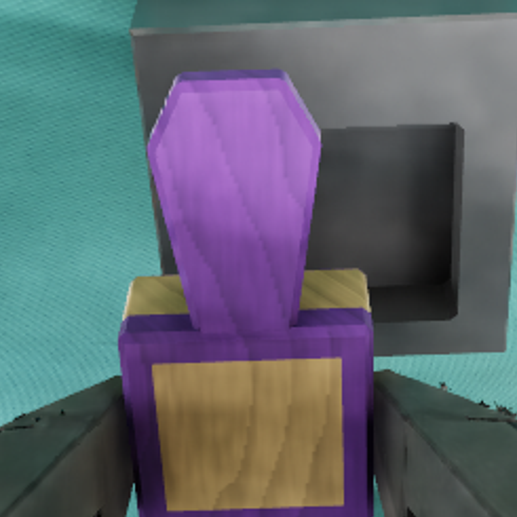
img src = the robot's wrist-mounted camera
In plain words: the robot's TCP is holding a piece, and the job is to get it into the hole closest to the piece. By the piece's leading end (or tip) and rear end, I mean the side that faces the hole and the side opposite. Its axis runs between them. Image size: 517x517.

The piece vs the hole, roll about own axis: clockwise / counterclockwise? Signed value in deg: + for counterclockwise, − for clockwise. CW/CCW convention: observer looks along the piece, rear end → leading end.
-1
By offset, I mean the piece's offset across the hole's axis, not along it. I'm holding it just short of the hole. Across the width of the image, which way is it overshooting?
To the left.
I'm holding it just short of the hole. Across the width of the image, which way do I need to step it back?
To the right.
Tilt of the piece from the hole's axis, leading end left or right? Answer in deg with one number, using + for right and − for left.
-1
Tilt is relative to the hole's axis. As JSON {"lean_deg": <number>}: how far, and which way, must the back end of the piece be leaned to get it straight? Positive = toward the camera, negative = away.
{"lean_deg": -6}
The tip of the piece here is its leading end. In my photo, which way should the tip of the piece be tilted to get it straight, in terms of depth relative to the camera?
Toward the camera
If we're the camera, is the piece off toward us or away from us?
away from us
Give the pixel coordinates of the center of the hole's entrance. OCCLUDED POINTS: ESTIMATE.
[342, 231]
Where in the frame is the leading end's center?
[253, 366]
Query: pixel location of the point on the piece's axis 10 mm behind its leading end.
[252, 409]
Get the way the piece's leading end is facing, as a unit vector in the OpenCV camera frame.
[-0.02, -0.44, 0.90]
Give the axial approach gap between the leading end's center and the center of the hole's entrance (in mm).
18.1
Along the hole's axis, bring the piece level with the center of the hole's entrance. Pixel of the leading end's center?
[256, 287]
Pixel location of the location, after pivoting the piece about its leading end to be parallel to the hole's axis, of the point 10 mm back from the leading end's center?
[251, 415]
